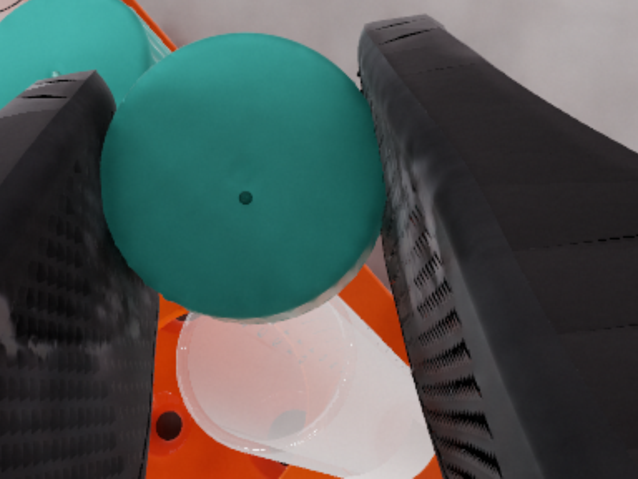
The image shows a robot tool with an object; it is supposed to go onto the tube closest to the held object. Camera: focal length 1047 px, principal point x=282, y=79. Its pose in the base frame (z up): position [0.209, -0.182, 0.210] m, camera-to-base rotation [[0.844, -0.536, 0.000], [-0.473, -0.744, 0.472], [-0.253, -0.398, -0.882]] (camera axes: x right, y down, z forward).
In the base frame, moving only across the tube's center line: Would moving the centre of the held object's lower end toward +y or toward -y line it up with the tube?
-y
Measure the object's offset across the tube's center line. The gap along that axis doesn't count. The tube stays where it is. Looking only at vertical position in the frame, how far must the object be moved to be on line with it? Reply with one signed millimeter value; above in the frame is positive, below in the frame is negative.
-10.9 mm
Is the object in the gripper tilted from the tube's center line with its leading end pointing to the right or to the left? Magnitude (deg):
Left, 11°
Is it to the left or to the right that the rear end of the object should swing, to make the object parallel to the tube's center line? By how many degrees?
Left, 11°
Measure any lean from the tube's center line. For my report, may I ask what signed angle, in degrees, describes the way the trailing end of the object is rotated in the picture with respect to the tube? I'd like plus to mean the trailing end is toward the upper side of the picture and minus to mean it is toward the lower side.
-11°
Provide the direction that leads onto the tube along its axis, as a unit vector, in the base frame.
[0.00, 0.00, -1.00]
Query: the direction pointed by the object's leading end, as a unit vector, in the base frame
[-0.07, 0.25, -0.97]
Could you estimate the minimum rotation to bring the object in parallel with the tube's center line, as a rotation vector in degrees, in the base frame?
[-15, -4, 0]
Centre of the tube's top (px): x=264, y=354
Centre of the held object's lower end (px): x=254, y=189
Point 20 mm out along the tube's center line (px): x=189, y=308
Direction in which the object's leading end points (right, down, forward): [0.07, 0.23, 0.97]
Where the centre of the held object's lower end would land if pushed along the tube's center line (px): x=294, y=233
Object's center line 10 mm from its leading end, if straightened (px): x=216, y=147
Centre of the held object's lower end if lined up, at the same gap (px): x=218, y=326
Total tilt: 15°
